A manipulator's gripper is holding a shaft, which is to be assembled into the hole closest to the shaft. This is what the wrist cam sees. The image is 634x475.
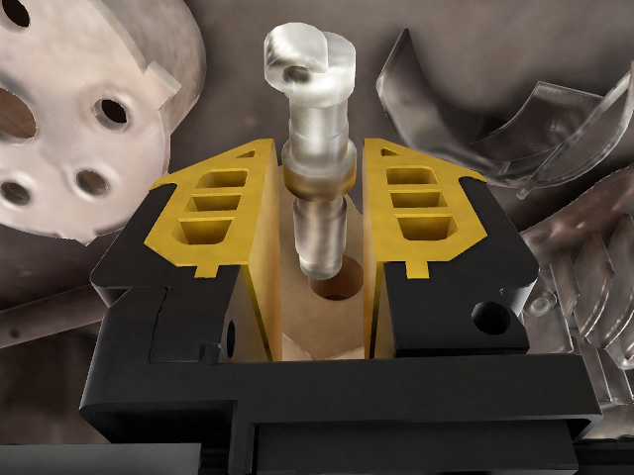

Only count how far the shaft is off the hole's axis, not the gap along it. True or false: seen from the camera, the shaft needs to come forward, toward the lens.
True
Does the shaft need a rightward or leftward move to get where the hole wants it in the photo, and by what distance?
Rightward, 5.1 mm
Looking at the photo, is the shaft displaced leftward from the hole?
Yes
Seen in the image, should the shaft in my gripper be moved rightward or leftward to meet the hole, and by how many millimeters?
Rightward, 5.1 mm
